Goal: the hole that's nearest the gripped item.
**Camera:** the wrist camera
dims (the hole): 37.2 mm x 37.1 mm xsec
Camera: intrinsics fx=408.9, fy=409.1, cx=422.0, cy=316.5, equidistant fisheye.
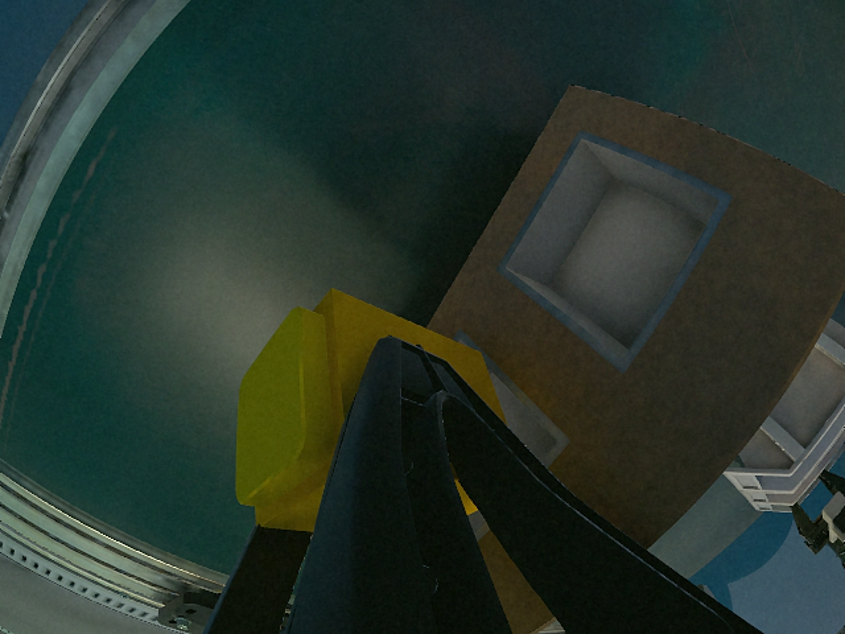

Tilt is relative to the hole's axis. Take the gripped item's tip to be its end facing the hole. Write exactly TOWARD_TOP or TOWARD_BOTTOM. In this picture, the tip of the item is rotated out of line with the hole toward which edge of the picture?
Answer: TOWARD_BOTTOM
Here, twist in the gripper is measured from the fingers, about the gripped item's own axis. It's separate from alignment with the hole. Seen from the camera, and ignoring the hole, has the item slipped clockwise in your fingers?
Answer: Yes
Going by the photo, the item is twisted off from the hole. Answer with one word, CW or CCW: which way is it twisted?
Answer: CW
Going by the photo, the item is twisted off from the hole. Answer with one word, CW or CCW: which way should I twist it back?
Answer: CCW
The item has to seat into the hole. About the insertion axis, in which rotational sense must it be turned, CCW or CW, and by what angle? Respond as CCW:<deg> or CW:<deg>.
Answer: CCW:17
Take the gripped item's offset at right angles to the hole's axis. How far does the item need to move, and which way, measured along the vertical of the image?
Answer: 1.1 mm toward the top
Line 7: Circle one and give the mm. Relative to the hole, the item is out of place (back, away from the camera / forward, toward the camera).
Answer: Forward, toward the camera, 5.1 mm
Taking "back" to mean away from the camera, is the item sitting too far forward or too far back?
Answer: too far forward
